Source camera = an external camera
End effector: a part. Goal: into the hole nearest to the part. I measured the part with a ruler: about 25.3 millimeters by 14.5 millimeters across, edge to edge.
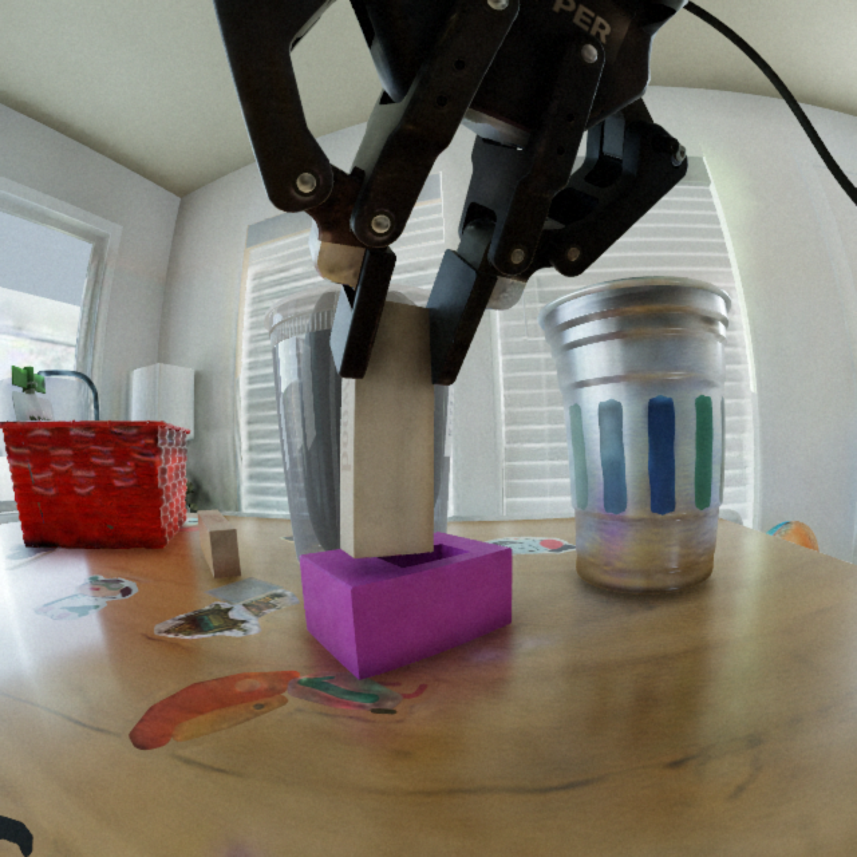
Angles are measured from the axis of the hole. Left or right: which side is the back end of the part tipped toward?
Right
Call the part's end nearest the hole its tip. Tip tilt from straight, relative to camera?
3° toward the camera.
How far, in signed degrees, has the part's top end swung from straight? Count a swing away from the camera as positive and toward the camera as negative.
+3°
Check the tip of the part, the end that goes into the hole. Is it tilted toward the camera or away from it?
Toward the camera
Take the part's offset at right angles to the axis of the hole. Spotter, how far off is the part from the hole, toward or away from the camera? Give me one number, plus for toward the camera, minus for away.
+11.1 mm
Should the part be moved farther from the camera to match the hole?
Yes
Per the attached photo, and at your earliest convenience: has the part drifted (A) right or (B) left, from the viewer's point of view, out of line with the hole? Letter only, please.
B
